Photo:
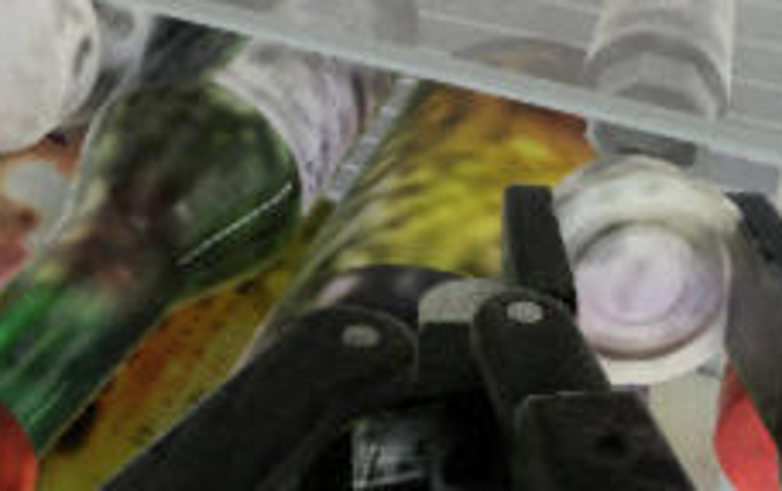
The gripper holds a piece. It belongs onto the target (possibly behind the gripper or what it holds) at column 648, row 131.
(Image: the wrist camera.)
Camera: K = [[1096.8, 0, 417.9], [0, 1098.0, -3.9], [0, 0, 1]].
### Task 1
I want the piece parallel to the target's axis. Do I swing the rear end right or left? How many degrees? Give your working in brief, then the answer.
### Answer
Leading end at (622, 236)
10 mm back along its center line: (634, 272)
If it were straight, that would be at (615, 274)
The difference has a component of 19.0 px right
At about 6.99 px/mm, that's 19.0 / 6.99 = 2.7 mm
Its rear end leans asin(2.7 / 10) = 16° that way, so its leading end points left
Final answer: Left, 16°
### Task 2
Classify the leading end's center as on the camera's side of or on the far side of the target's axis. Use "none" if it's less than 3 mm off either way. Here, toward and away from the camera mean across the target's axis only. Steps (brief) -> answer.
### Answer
Leading end at (622, 236), target at (648, 131)
Gap along the axis ≈ 35.6 mm
Pushed straight on, it lands at (645, 126)
Its miss has a component of 3.9 px towards the camera
Scale that way ≈ 4.75 px/mm
Offset = 3.9 / 4.75 = 0.8 mm
Final answer: none
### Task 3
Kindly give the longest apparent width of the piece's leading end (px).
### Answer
186 px
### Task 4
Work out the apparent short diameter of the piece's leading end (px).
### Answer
159 px
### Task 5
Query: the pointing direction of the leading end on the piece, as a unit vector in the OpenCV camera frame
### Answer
[0.00, -0.32, 0.95]
